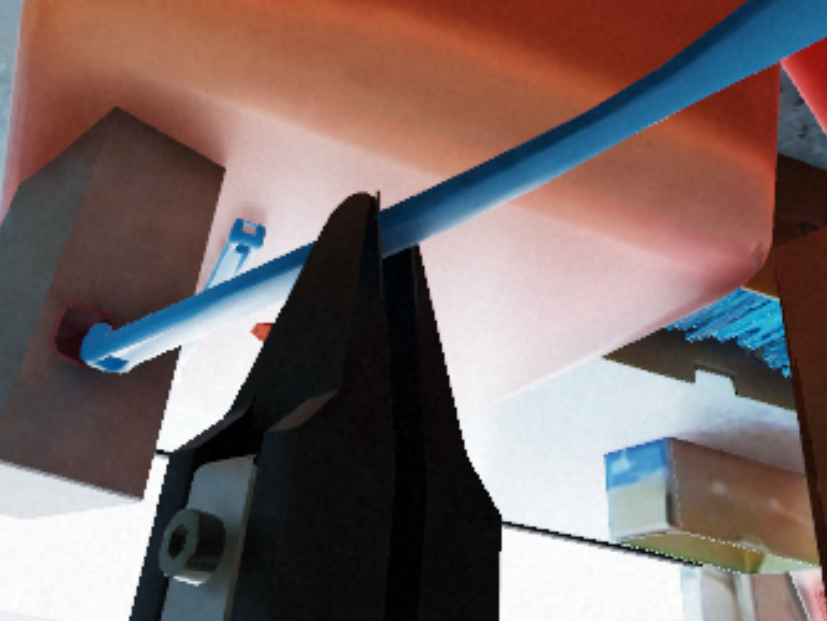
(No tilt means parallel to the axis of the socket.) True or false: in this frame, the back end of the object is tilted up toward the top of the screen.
True
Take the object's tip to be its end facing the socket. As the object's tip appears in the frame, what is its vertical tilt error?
Tip tilted down
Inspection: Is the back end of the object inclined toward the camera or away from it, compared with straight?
The back end is inclined 6° away from the camera.
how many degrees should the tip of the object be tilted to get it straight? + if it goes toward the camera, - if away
-6°
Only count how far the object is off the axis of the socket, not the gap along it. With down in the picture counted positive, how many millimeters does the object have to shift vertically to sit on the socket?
-4.2 mm
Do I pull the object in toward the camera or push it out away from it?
Pull it in toward the camera, 0.8 mm.
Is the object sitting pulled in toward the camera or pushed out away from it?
Pushed out away from the camera, 0.8 mm.
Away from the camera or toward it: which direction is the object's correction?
Toward the camera.
